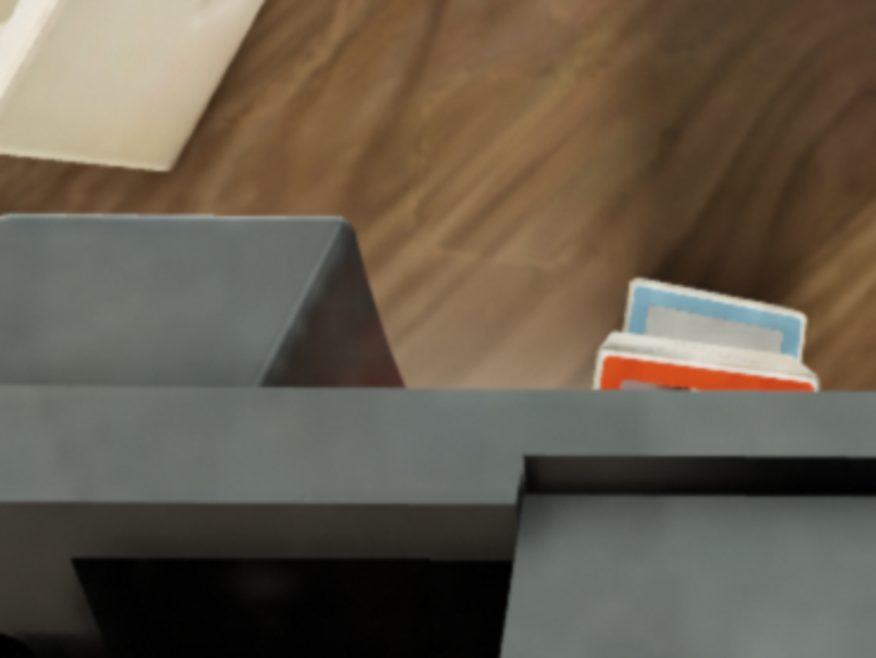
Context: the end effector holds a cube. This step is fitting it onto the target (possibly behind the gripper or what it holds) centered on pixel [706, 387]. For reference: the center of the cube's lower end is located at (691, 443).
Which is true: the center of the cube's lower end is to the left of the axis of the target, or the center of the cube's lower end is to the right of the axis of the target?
left
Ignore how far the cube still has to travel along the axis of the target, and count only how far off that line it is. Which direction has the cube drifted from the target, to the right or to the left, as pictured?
It has drifted to the left.
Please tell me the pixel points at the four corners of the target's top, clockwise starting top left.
(635, 284), (807, 316), (781, 495), (603, 461)
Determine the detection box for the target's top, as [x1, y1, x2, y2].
[603, 284, 807, 495]
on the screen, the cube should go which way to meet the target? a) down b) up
b
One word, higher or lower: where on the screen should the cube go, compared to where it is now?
higher
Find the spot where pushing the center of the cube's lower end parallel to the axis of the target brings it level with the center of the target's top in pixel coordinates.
(691, 434)
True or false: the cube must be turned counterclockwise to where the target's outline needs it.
False
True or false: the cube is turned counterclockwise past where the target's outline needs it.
True
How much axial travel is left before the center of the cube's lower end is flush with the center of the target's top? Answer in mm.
Unclear when looking along the axis: probably 4 to 24 mm. A side view would settle it.
